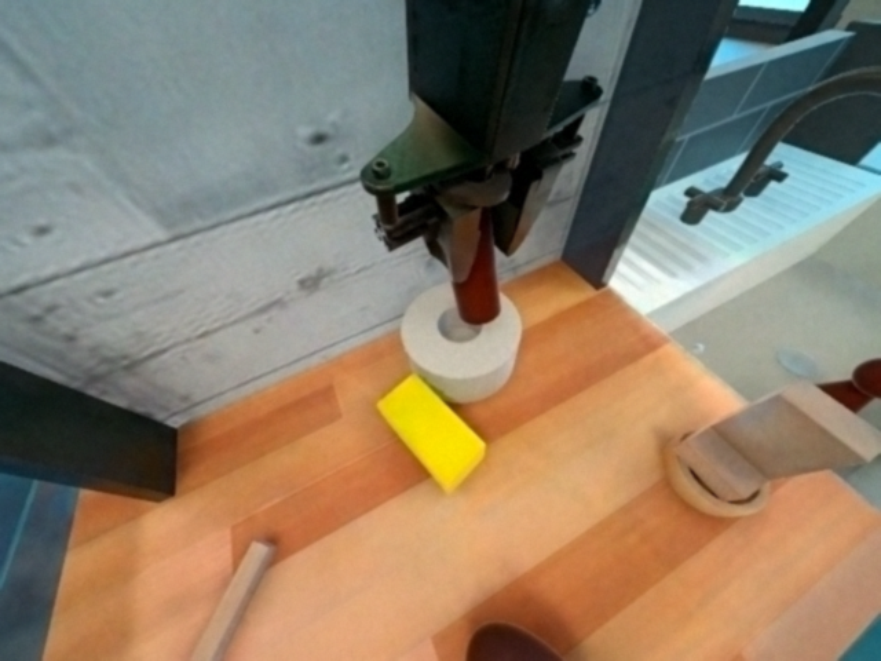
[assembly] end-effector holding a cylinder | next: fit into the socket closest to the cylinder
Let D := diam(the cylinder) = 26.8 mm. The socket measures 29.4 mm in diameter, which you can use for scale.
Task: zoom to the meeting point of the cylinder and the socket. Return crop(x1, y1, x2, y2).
crop(400, 210, 560, 370)
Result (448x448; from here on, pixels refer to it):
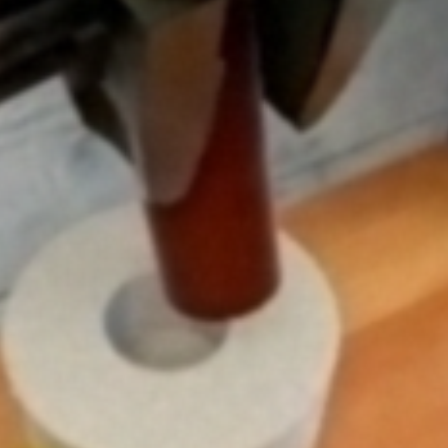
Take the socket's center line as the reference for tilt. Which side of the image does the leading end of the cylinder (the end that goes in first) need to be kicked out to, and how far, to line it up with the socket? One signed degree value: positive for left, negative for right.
9°
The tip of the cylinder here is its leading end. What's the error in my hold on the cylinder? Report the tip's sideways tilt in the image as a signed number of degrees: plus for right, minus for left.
9°
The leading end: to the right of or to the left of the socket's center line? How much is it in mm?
12.5 mm right
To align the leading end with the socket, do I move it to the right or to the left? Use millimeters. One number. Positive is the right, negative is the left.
-12.5
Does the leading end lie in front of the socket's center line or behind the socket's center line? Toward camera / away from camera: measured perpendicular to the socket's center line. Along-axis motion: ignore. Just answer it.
Behind
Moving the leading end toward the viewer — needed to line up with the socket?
Yes
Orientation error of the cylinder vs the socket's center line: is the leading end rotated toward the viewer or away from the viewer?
Toward
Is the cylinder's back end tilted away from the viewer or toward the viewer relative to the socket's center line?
Away
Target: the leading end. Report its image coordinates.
(222, 283)
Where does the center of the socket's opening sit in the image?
(166, 318)
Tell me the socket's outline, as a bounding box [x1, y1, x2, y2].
[103, 269, 231, 371]
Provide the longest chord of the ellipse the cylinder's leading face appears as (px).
120
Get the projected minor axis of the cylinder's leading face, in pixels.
74
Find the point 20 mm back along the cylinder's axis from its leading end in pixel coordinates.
(209, 210)
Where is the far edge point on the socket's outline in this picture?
(167, 269)
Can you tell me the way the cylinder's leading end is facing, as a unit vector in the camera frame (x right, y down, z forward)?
[0.22, 0.72, 0.65]
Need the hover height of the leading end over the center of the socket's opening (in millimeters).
6.5
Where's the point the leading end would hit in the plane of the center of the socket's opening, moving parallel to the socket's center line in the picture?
(221, 300)
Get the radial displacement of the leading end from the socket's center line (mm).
13.5
